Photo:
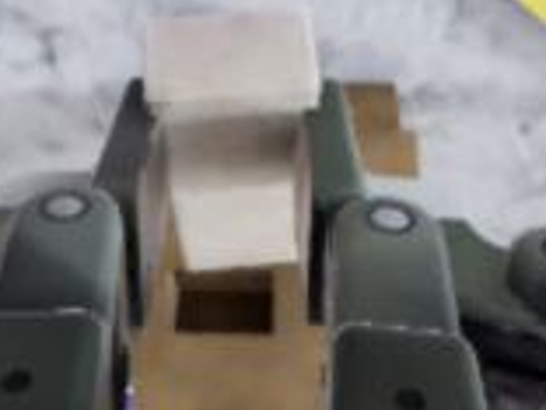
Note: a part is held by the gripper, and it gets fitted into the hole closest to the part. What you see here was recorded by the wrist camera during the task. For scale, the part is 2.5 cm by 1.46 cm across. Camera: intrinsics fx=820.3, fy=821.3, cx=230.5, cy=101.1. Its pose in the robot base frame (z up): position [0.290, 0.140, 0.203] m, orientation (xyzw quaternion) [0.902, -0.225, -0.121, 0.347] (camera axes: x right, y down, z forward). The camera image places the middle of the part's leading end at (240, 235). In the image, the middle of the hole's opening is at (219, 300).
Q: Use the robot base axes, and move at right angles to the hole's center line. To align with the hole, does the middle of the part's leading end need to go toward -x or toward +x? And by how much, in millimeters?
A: -x, 6.5 mm
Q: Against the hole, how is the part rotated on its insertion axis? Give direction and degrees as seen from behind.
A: Anticlockwise 8°
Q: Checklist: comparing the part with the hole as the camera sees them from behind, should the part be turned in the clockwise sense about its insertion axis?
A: Yes
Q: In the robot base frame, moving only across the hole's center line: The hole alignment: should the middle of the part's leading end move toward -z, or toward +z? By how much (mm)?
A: +z, 8.5 mm
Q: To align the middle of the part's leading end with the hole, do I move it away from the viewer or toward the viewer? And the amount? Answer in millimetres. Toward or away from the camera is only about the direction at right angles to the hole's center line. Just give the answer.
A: Toward, 7.2 mm
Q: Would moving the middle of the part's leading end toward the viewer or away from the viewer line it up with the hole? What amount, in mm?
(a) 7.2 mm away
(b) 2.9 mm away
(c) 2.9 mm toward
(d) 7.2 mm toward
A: d
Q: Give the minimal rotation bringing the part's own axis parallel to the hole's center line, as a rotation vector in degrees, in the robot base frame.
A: [0, -1, 2]
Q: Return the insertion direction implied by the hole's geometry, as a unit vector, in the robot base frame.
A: [-0.43, -0.85, -0.31]
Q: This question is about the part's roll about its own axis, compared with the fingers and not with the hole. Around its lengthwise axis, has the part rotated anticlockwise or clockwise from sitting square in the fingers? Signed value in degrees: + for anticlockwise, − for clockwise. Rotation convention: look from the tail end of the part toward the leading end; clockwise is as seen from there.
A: +7
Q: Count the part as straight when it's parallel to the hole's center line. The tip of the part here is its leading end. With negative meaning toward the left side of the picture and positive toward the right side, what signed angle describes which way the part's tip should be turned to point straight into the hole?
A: +2°
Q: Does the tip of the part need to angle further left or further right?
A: Further right
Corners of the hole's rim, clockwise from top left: (168, 268), (274, 270), (272, 334), (163, 331)
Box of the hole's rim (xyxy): [163, 268, 274, 334]
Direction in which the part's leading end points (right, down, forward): [0.03, 0.49, 0.87]
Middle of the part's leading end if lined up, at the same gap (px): (212, 273)
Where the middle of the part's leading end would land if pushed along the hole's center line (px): (245, 265)
